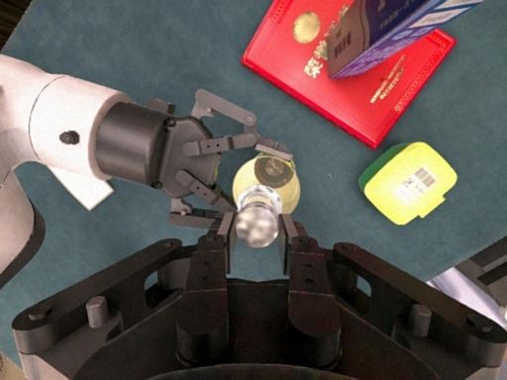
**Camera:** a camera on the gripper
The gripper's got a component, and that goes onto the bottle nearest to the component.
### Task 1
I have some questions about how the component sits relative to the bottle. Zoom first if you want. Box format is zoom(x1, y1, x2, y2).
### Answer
zoom(230, 170, 330, 270)
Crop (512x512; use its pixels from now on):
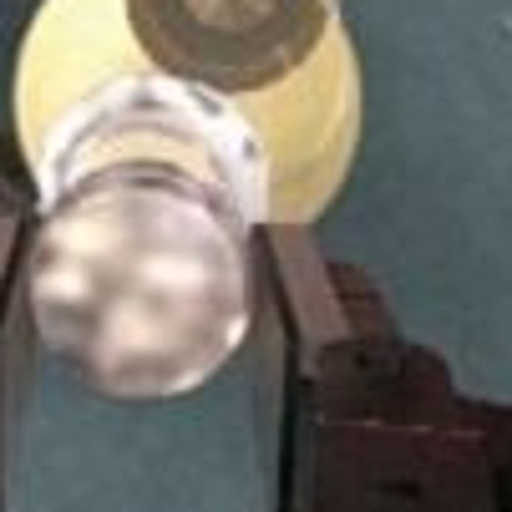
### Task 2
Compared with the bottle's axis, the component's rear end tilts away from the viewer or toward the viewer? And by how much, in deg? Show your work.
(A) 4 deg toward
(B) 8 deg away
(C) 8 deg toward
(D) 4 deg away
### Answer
If it were straight, the component would be seen about 22° from end-on
It's seen about 14° from end-on
Its rear end leans 22 - 14 = 8° toward the viewer, so its leading end points away from the viewer
=> C
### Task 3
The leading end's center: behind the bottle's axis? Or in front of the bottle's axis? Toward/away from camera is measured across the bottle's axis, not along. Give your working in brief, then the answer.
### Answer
Leading end at (141, 265), bottle at (143, 214)
Gap along the axis ≈ 3.4 mm
Pushed straight on, it lands at (144, 256)
Its miss has a component of 39.5 px away from the viewer
Scale that way ≈ 7.19 px/mm
Offset = 39.5 / 7.19 = 5.5 mm
=> Behind
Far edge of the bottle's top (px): (116, 299)
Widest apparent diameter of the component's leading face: 218 px
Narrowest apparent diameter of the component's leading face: 212 px
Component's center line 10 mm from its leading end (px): (141, 285)
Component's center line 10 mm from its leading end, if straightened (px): (132, 295)
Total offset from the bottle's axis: 5.8 mm
